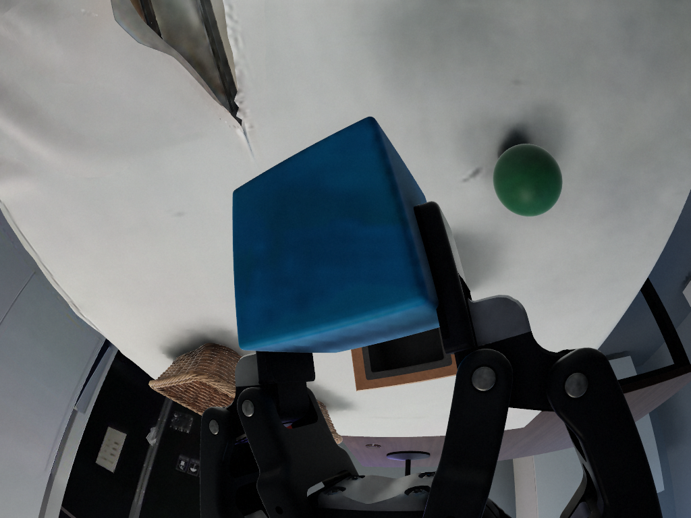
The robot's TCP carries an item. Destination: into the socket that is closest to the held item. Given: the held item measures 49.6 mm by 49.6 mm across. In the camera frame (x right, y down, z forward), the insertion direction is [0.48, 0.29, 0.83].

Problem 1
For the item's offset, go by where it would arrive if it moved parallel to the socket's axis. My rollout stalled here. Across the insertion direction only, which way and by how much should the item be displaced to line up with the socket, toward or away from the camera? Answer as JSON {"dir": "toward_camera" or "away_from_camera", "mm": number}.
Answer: {"dir": "away_from_camera", "mm": 21.7}
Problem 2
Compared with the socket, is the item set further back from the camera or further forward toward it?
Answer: Further forward
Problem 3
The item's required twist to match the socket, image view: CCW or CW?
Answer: CW
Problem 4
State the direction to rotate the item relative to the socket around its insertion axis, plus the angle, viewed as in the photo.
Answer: clockwise, 1.9°
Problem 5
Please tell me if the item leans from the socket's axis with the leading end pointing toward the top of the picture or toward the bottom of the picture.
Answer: up
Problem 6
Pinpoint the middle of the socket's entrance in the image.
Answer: [400, 329]
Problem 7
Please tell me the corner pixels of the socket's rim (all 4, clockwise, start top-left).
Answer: [361, 302], [429, 283], [444, 359], [371, 372]
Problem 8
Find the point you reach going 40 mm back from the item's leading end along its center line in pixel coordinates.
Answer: [323, 242]
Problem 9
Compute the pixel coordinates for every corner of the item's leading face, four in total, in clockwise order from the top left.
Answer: [316, 238], [424, 194], [462, 321], [334, 353]
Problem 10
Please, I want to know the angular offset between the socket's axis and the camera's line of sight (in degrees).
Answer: 19.6 degrees
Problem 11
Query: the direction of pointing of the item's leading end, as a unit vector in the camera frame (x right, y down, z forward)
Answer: [0.47, 0.25, 0.84]
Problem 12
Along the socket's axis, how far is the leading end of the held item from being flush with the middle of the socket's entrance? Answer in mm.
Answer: 105.4 mm
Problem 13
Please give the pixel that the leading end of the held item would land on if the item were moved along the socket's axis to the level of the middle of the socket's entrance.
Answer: [440, 312]
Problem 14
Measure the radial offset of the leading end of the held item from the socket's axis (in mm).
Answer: 30.2 mm
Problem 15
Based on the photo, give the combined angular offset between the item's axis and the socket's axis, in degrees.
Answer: 2.0 degrees
